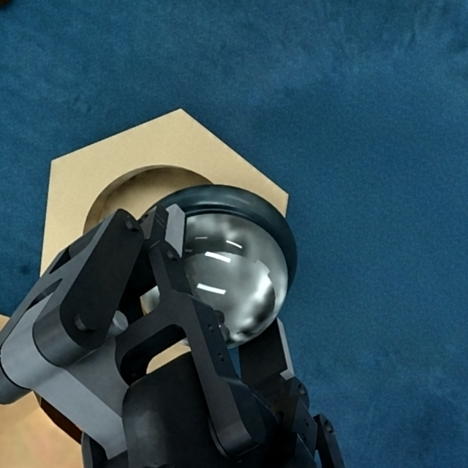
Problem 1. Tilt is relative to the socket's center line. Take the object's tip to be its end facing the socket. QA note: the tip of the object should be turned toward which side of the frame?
Right
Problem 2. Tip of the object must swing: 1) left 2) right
2
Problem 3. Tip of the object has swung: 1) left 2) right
1
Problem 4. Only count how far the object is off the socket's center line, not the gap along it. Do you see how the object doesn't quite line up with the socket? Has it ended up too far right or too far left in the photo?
It's ended up too far right.
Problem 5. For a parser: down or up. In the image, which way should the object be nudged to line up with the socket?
up
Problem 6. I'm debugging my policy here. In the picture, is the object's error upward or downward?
Downward
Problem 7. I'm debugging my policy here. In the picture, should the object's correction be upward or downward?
Upward
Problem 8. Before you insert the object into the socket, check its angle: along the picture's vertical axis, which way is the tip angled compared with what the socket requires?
Up
